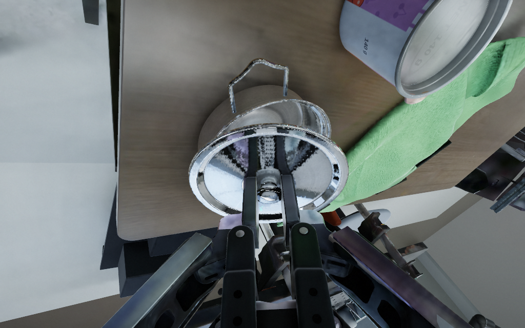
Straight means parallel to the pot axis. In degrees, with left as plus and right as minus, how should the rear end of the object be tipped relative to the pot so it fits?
-20°
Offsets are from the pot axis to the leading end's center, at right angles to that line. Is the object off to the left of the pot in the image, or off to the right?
It's off to the left.
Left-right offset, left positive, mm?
7 mm
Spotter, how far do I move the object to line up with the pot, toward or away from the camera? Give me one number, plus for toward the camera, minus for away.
-9 mm
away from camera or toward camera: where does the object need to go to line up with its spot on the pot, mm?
away from camera, 9 mm
